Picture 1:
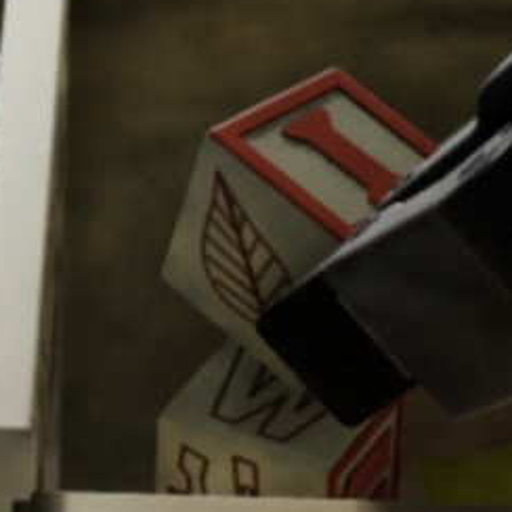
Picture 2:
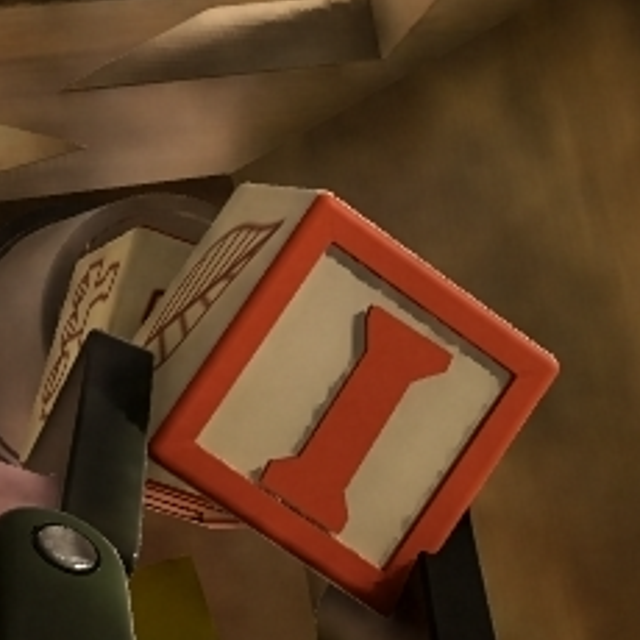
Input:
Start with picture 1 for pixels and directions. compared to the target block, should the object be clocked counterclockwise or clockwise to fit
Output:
counterclockwise
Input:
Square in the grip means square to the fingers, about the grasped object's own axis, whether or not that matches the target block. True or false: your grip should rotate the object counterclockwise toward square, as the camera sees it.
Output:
True
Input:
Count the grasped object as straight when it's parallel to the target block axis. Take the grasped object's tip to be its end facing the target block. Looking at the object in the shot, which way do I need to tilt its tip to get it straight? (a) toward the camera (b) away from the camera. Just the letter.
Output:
a
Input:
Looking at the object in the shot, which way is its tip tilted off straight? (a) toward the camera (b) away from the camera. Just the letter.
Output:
b
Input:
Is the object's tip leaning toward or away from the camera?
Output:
It's leaning away from the camera.
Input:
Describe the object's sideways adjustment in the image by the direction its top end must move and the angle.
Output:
Left, 12°
